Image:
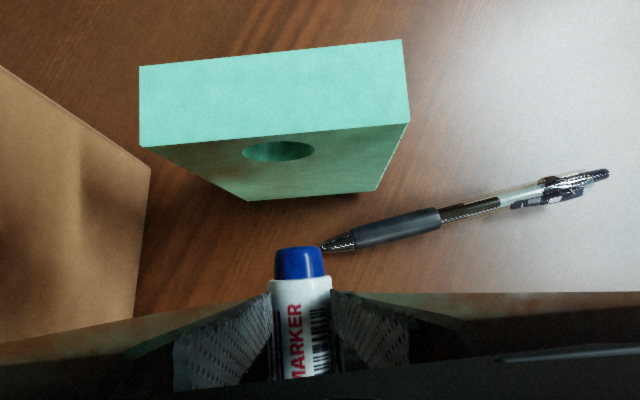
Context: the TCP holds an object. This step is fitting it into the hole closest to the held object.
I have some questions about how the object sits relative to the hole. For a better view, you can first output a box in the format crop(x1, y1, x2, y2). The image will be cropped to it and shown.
crop(100, 70, 410, 380)
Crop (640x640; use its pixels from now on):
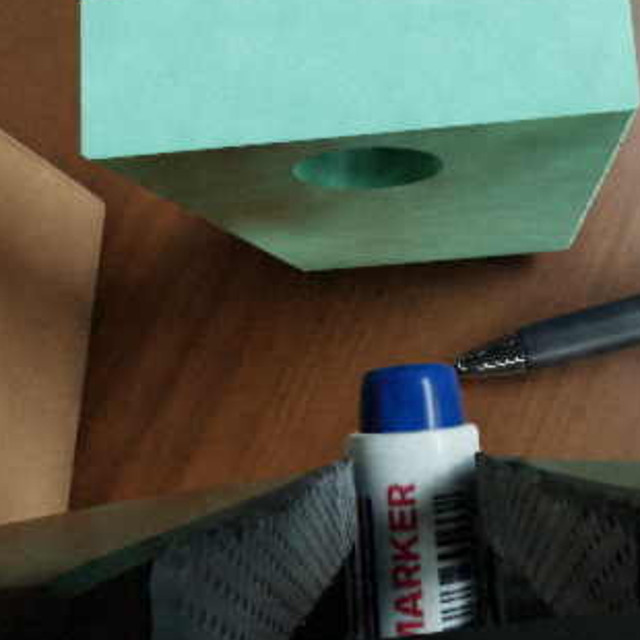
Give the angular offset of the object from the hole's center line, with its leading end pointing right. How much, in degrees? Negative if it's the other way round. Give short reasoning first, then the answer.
Leading end at [407, 365]
20 mm back along its center line: [418, 532]
If it were straight, that would be at [418, 532]
The difference has a component of 0.9 px right
At about 8.32 px/mm, that's 0.9 / 8.32 = 0.1 mm
Its back end leans asin(0.1 / 20) = 0° that way
Answer: 0
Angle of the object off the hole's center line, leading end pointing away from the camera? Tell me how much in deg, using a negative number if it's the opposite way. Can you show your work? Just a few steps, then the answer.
If it were straight, the object would be seen about 89° from end-on
It's seen about 88° from end-on
Its back end leans 89 - 88 = 1° towards the camera, so its leading end points away from the camera
Answer: 1
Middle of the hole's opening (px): [369, 170]
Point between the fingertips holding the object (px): [420, 517]
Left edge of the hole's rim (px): [293, 173]
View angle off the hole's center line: 74°
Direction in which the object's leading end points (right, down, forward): [-0.08, -0.99, 0.15]
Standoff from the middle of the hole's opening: 24.6 mm
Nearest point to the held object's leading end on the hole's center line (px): [381, 366]
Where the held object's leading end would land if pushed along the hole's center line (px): [395, 173]
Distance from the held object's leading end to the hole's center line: 3.8 mm
